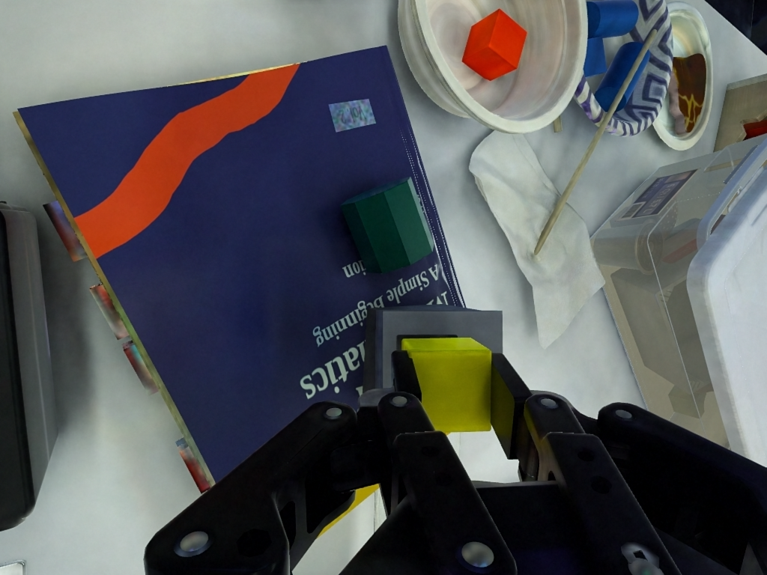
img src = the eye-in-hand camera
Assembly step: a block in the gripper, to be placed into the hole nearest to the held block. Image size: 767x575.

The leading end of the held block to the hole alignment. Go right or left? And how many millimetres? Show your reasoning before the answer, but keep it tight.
Leading end at [436, 372], hole at [427, 365]
Gap along the axis ≈ 31.9 mm
Pushed straight in, it lands at [421, 363]
Its miss has a component of 5.9 px left
Scale that way ≈ 1.99 px/mm
Offset = 5.9 / 1.99 = 3.0 mm
=> Right, 3.0 mm
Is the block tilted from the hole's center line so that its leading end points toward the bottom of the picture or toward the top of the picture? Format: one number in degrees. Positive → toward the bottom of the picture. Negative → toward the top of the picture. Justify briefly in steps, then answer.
Leading end at [436, 372]
20 mm back along its center line: [445, 385]
If it were straight, that would be at [449, 380]
The difference has a component of 5.0 px toward the bottom of the picture
At about 2.67 px/mm, that's 5.0 / 2.67 = 1.9 mm
Its back end leans asin(1.9 / 20) = 5° that way, so its leading end points toward the top of the picture
=> -5
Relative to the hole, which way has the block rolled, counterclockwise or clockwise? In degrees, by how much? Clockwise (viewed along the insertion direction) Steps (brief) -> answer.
Across its leading end, its midline runs from [401, 373] to [471, 371]
Matched to the hole, that would run from [401, 372] to [471, 372]
So it's rolled about 1° counterclockwise
=> Counterclockwise, 1 degree
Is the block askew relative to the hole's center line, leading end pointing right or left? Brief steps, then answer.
Leading end at [436, 372]
20 mm back along its center line: [445, 385]
If it were straight, that would be at [449, 380]
The difference has a component of 3.2 px left
At about 2.58 px/mm, that's 3.2 / 2.58 = 1.2 mm
Its back end leans asin(1.2 / 20) = 3° that way, so its leading end points right
=> Right
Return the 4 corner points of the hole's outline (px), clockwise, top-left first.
[396, 334], [457, 334], [457, 396], [396, 397]
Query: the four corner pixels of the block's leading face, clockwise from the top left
[401, 338], [471, 337], [471, 406], [401, 408]
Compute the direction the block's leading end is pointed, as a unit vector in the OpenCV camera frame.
[-0.05, -0.04, 1.00]
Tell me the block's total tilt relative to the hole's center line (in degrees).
6 degrees
